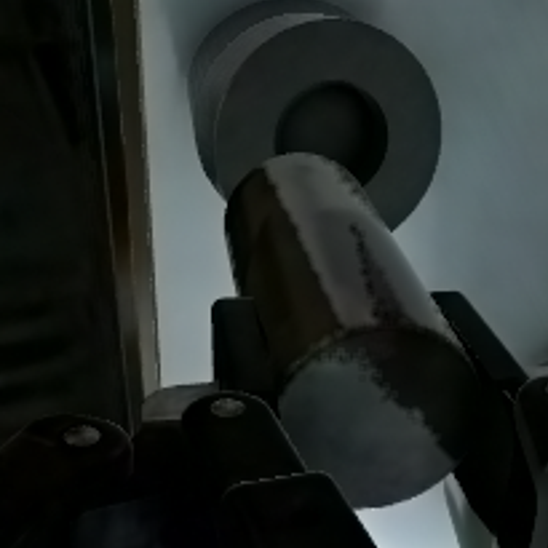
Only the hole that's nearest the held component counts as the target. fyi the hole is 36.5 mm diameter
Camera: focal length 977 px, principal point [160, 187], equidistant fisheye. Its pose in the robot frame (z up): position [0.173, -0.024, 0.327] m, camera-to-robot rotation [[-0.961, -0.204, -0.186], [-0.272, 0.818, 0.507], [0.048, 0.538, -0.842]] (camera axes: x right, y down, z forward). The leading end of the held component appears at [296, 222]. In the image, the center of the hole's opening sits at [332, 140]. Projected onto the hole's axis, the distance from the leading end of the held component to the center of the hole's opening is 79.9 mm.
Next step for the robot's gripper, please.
Swing the held component's back end 7° right and 5° toward the top of the picture, pivoting on its leading end. Move the held component 0.0336 m right and 0.0028 m toward the top of the picture. Then guide it straight in.

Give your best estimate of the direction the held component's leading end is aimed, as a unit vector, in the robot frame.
[-0.10, 0.22, -0.97]

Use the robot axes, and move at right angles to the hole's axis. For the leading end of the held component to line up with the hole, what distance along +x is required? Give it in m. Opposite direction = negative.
-0.0320

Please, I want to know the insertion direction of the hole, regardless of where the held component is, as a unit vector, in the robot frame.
[0.00, 0.34, -0.94]

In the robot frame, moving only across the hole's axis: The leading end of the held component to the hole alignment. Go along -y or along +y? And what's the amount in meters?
-y, 0.0102 m

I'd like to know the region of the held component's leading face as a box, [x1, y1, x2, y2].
[223, 152, 368, 289]

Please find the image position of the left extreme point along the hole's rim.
[274, 141]

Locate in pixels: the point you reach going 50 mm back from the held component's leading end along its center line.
[338, 325]

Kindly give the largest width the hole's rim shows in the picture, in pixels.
120 px

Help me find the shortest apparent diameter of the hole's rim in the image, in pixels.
112 px

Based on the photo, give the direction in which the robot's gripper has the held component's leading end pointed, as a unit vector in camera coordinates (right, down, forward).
[-0.01, -0.32, 0.95]

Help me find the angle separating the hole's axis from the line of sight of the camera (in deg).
21°

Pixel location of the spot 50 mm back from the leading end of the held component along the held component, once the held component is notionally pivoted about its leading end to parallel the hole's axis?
[375, 298]

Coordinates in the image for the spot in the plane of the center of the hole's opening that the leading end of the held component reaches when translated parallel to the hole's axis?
[223, 152]

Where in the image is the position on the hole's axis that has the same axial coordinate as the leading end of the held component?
[438, 204]

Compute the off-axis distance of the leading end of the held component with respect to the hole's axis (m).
0.0337 m
